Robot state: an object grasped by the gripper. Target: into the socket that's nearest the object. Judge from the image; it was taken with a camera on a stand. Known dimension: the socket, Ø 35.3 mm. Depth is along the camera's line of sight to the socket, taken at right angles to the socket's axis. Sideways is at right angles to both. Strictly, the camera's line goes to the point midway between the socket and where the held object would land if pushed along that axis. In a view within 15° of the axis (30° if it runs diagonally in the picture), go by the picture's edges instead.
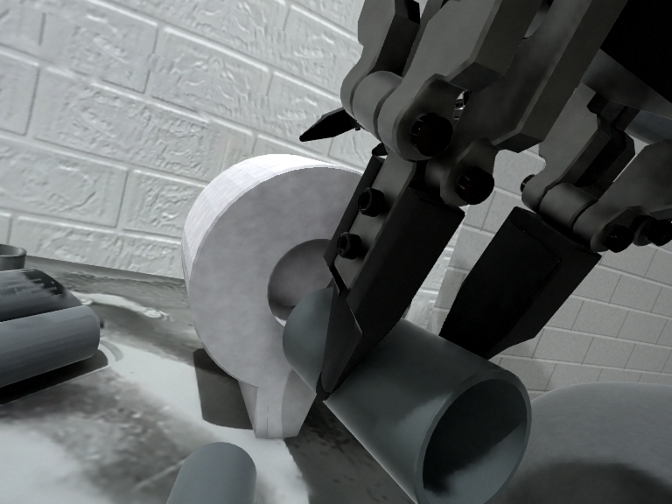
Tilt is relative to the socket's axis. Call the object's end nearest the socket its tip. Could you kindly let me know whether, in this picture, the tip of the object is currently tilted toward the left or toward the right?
The tip is tilted toward the left.
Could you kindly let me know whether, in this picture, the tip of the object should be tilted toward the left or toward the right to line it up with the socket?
The tip should be tilted toward the right.
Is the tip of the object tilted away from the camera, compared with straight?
Yes
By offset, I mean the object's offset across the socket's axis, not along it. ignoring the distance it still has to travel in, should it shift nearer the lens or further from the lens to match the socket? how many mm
nearer the lens, 12.1 mm
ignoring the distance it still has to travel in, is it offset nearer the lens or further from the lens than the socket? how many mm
further from the lens, 12.1 mm
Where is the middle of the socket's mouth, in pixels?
x=317, y=287
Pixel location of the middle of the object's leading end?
x=326, y=332
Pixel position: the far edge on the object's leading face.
x=351, y=360
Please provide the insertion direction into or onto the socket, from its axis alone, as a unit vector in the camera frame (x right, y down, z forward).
[-0.39, -0.28, 0.88]
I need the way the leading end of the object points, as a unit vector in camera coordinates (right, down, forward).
[-0.47, -0.16, 0.87]
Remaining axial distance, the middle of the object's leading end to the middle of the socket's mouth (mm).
7.0 mm
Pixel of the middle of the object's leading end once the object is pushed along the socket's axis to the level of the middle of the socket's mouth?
x=319, y=324
